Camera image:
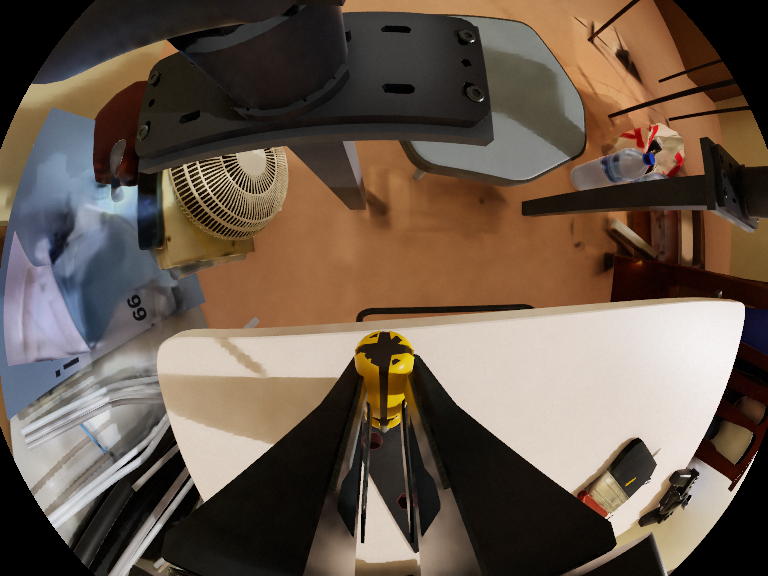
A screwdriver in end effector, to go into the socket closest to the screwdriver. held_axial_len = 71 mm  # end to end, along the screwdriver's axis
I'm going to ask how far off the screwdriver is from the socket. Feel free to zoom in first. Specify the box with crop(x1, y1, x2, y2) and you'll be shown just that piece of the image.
crop(330, 370, 430, 470)
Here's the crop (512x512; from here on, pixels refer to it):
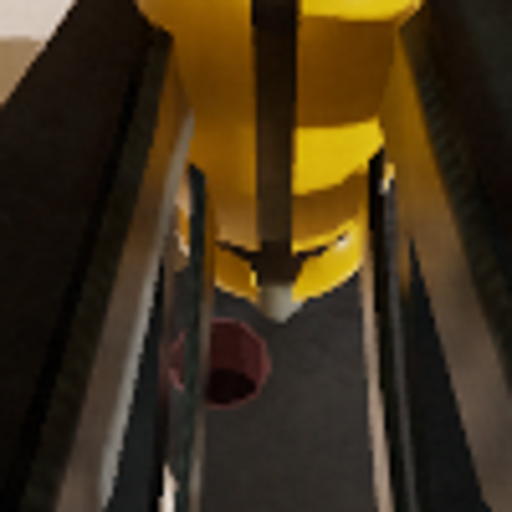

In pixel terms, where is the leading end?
[277, 305]

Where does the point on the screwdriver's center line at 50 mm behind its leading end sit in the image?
[274, 73]

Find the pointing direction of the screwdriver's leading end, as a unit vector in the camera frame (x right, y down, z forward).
[0.00, 0.73, 0.68]

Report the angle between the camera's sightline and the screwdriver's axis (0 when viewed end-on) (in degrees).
18°

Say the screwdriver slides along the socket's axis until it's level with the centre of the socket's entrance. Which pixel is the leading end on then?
[277, 311]

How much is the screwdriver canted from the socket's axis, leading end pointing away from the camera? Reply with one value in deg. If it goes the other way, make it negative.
+2

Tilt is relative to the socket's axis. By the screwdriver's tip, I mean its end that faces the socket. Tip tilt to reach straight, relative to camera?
2° toward the camera.

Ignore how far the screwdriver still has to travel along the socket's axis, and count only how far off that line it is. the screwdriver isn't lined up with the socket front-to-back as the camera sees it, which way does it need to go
forward, toward the camera

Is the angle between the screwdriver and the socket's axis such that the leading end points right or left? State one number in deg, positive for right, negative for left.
+1
